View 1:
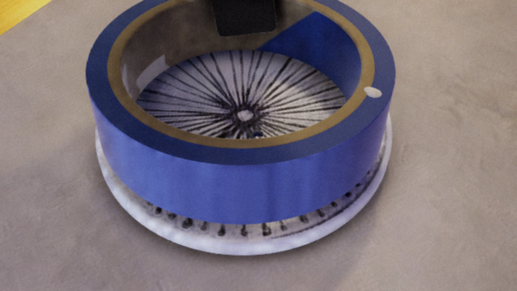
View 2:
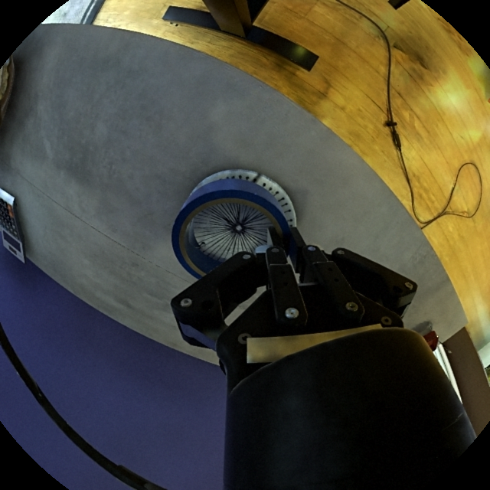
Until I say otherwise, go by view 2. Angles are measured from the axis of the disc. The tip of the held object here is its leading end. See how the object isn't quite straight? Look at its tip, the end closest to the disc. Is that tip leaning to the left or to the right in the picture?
Left

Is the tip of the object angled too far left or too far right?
Too far left

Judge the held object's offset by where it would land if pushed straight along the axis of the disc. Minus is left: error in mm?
-5 mm
